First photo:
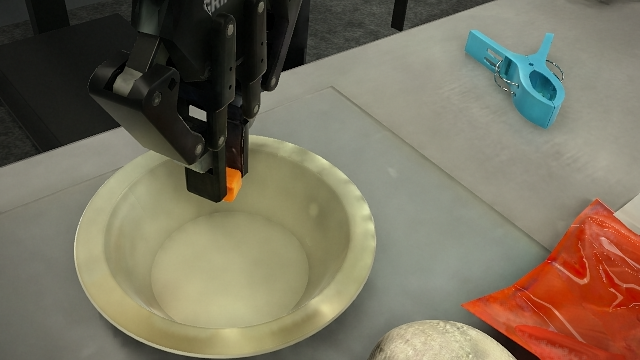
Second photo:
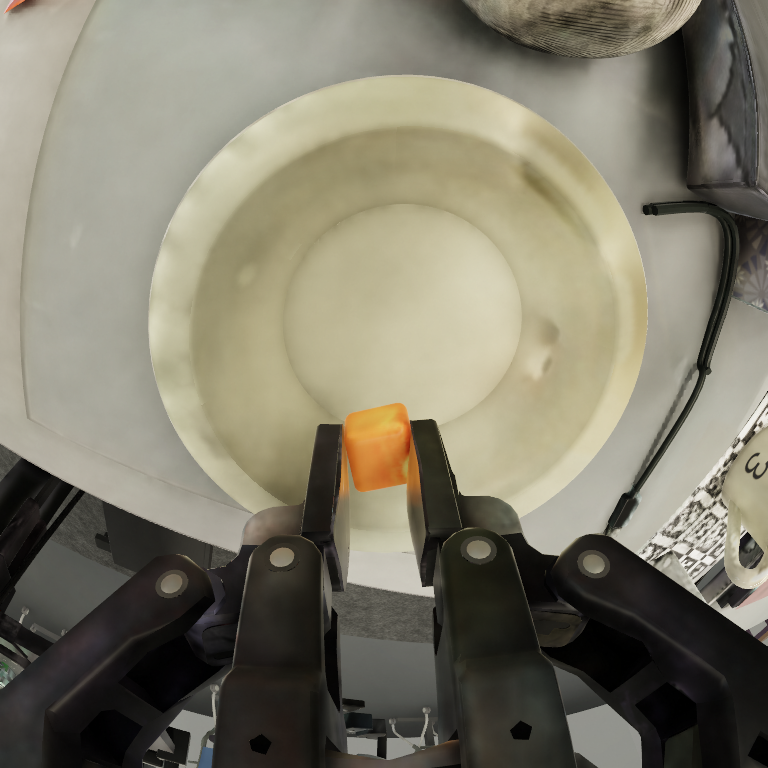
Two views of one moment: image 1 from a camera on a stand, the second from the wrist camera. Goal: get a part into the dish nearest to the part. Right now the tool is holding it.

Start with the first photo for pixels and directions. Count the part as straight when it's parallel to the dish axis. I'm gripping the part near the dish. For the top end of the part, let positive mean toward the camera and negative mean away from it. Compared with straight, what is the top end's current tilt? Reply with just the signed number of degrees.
-4
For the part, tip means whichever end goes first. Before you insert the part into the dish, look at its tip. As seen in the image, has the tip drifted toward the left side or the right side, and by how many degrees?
The right side, 4 degrees
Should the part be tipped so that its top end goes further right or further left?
right
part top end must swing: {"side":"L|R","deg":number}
{"side":"R","deg":4}
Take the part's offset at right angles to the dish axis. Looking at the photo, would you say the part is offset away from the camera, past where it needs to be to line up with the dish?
Yes
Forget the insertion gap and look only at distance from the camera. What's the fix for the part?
Move it toward the camera.
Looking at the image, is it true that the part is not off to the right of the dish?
Yes
